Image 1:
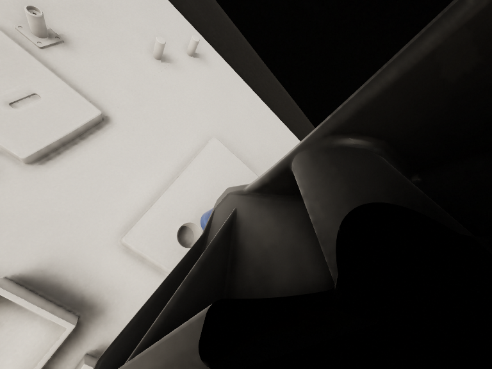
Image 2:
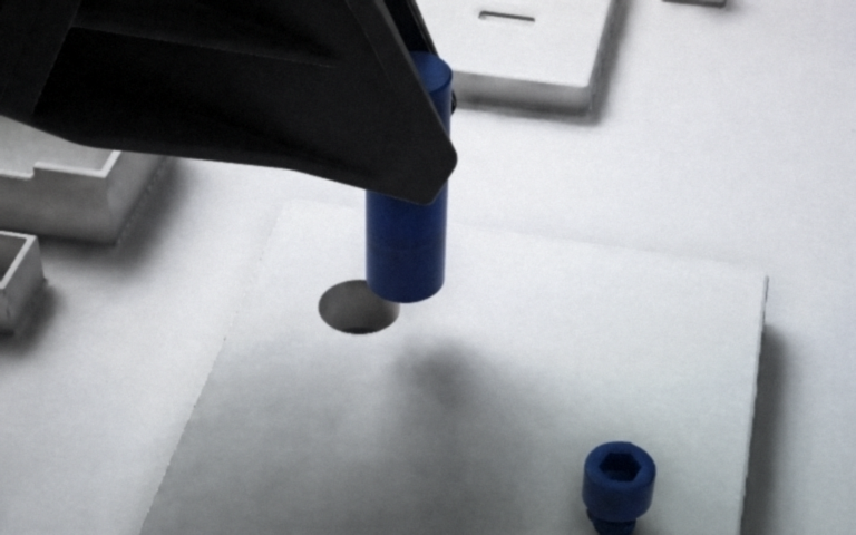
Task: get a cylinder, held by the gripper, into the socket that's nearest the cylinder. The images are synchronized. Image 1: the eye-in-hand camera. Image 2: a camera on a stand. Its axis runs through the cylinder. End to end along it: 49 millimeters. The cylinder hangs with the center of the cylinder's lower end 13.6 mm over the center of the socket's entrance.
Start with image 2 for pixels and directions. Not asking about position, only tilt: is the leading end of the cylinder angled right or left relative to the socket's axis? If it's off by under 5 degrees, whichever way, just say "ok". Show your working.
Leading end at [405, 278]
10 mm back along its center line: [406, 239]
If it were straight, that would be at [405, 240]
The difference has a component of 0.3 px right
At about 5.15 px/mm, that's 0.3 / 5.15 = 0.1 mm
Its rear end leans asin(0.1 / 10) = 1° that way, so its leading end points left
Answer: ok
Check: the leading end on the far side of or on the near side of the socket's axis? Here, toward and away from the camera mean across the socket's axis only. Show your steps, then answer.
Image 2: leading end at [405, 278], socket at [359, 306]
Image 1: leading end at [211, 222], socket at [189, 235]
Let g be the gap along the axis, d the offset away from image 2's camera, and s the offset to the right in image 2
s ≈ 9.2 mm
In image 2 it looks 5.3 mm out along the axis: 0.74 g + 0.67 d - 0.01 s = 5.3
In image 1 it looks 15.0 mm out along the axis: 0.33 g - 0.72 d + 0.61 s = 15.0
Solving: g = 13.5 mm, d = -6.9 mm
Answer: near side
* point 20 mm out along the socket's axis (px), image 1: [200, 231]
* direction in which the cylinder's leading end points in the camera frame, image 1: [-0.54, 0.33, 0.77]
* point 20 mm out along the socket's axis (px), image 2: [358, 231]
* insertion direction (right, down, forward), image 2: [-0.02, 0.75, 0.66]
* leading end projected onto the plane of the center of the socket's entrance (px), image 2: [404, 329]
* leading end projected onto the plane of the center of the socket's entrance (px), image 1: [203, 226]
